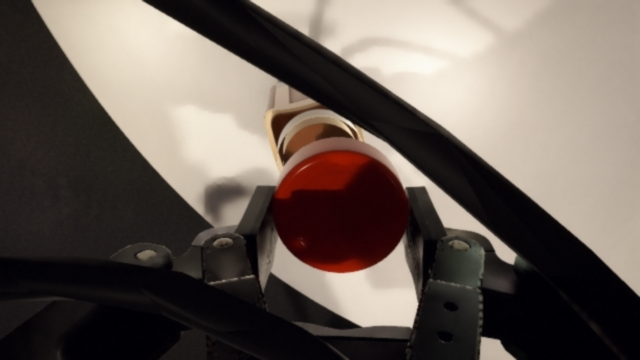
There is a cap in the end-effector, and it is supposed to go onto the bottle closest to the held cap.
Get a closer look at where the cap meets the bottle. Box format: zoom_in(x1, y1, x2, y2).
zoom_in(230, 60, 450, 280)
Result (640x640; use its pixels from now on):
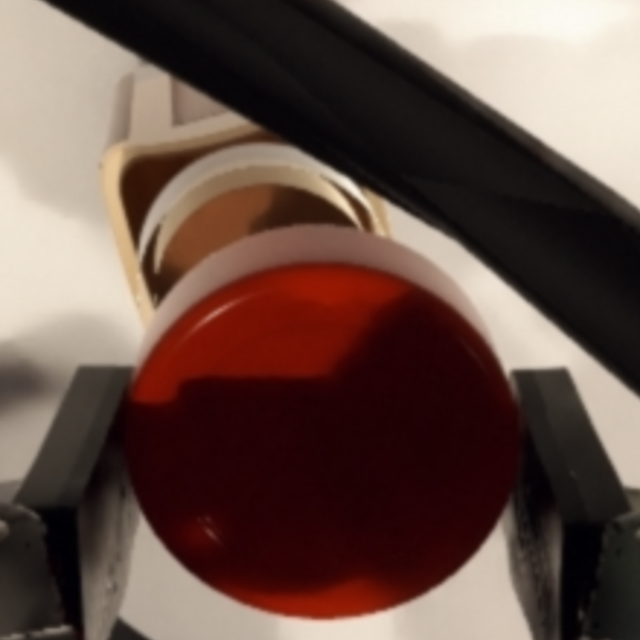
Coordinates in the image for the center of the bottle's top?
(269, 295)
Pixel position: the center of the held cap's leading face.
(317, 400)
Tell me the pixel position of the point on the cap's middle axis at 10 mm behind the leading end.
(319, 436)
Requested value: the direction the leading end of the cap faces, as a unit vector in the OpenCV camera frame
[0.01, -0.37, 0.93]
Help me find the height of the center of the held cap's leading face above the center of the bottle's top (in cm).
3.59
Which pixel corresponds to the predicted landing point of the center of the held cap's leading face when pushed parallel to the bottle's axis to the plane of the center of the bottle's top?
(291, 303)
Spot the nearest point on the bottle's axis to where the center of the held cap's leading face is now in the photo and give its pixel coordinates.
(289, 391)
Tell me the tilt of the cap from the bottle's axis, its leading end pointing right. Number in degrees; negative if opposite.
5
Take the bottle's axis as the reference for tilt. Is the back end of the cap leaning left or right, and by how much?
Left, 5°
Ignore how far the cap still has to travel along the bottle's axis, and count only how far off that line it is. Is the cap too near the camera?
No
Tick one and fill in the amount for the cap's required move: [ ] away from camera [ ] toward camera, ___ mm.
Toward camera, 2.0 mm
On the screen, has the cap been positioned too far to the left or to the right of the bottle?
It has been positioned too far to the right.
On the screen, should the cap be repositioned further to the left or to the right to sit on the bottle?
It should be repositioned further to the left.
